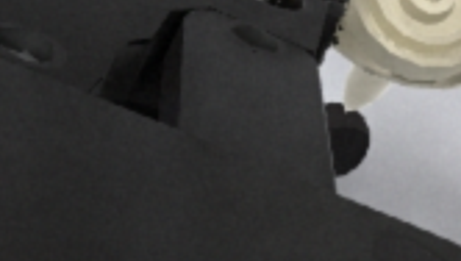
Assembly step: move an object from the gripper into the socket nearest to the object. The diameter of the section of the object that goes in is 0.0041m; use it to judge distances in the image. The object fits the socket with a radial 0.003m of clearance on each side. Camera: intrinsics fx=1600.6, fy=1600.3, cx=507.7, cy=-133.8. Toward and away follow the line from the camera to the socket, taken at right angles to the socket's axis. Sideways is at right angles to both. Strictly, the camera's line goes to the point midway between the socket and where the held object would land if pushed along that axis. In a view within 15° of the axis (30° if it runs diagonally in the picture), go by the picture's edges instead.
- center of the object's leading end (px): (345, 111)
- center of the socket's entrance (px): (331, 139)
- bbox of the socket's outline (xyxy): [292, 102, 370, 178]
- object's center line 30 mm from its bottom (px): (409, 20)
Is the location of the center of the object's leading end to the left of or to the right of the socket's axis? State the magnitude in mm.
right, 3.1 mm
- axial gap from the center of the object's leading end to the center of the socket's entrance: 11.6 mm
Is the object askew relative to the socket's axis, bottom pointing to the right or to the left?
left
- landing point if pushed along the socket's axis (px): (356, 137)
